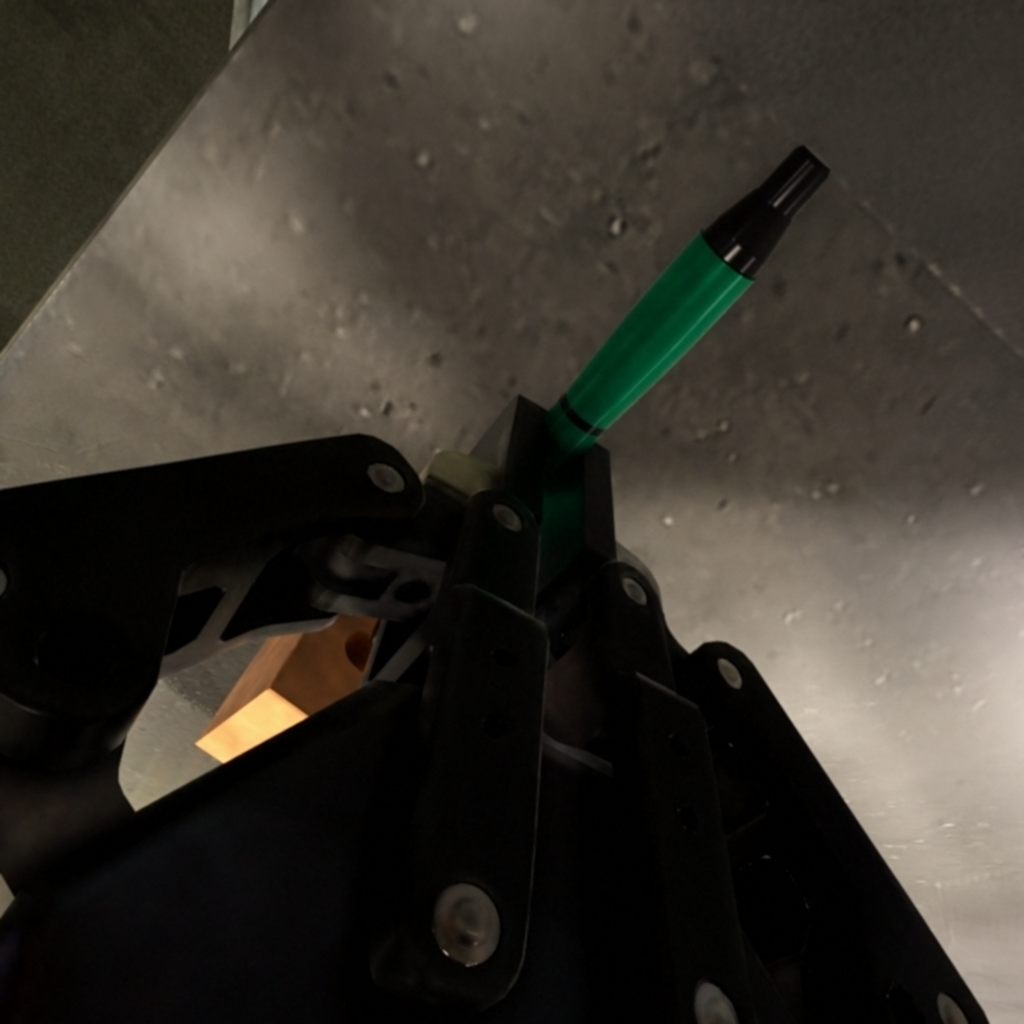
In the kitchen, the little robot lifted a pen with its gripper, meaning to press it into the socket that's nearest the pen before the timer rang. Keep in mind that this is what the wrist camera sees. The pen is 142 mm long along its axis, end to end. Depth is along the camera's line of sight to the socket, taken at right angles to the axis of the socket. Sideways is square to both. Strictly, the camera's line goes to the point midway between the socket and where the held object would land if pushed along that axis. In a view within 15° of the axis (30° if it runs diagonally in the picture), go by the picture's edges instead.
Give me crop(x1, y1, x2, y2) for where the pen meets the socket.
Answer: crop(320, 600, 420, 700)
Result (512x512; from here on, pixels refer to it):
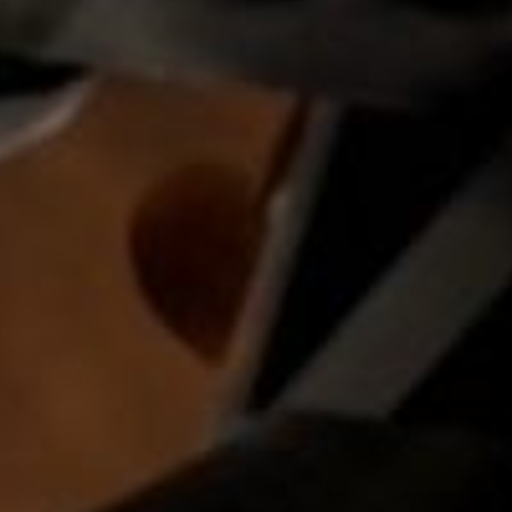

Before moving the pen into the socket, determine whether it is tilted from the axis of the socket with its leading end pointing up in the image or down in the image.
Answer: down

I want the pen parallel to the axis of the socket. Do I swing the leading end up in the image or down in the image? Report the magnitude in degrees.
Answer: up, 8.0°

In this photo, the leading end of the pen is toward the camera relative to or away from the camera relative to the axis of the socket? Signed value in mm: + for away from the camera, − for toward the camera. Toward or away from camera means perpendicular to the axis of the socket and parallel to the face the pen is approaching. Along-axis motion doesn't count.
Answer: 2.9

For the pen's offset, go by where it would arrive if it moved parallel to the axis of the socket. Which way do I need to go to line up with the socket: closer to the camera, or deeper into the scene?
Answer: Closer to the camera.

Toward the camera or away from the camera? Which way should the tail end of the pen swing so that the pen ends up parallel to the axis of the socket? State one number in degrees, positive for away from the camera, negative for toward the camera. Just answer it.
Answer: 2.3

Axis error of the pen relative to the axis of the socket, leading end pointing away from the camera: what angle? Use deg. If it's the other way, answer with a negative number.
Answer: 2.3

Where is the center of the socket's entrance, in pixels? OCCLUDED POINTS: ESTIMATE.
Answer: (222, 265)

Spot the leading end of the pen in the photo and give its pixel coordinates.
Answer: (282, 212)

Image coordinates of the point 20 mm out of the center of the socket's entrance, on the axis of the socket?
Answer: (457, 99)

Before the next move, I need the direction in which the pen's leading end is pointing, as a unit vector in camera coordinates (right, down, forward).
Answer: [-0.55, 0.59, 0.59]

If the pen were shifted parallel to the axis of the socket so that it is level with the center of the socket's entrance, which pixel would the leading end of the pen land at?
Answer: (254, 231)

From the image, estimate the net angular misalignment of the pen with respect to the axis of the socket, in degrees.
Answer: 8.4°
